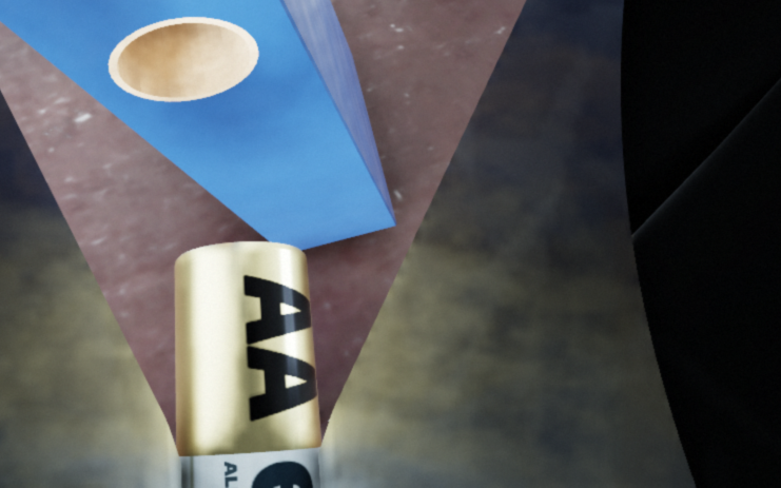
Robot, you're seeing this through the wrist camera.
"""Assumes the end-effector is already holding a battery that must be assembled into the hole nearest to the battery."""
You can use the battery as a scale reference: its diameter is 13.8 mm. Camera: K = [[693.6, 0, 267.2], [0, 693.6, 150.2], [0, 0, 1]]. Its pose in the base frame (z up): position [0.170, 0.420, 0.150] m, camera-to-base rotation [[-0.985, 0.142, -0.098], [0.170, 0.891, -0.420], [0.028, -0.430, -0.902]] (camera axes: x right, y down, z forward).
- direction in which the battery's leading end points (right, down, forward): [-0.06, -0.93, 0.37]
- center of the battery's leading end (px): (240, 256)
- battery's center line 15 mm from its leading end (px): (247, 408)
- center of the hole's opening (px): (184, 63)
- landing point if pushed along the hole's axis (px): (210, 67)

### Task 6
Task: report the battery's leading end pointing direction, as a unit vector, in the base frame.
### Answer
[-0.11, -0.99, 0.06]

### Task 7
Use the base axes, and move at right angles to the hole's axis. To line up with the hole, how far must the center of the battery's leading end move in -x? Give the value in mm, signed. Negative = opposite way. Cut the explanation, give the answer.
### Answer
-3

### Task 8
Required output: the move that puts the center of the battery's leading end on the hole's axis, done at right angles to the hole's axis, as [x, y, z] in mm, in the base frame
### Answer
[2.9, 0.0, 1.6]
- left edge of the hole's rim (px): (118, 72)

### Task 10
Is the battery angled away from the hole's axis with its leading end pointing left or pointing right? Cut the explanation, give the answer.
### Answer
right

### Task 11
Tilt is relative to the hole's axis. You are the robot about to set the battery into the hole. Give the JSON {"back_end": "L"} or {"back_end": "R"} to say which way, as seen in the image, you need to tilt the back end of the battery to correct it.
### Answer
{"back_end": "R"}
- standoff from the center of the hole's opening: 24 mm

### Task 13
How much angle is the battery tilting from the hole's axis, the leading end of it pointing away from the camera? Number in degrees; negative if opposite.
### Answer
-3.3

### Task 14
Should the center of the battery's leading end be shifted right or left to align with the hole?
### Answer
left

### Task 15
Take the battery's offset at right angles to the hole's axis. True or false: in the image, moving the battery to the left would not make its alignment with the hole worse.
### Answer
True
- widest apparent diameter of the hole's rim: 133 px
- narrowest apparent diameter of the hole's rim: 73 px
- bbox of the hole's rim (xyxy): [117, 22, 250, 97]

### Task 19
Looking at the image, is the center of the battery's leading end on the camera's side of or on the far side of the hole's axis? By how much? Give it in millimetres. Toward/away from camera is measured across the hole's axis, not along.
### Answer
2 mm to the far side
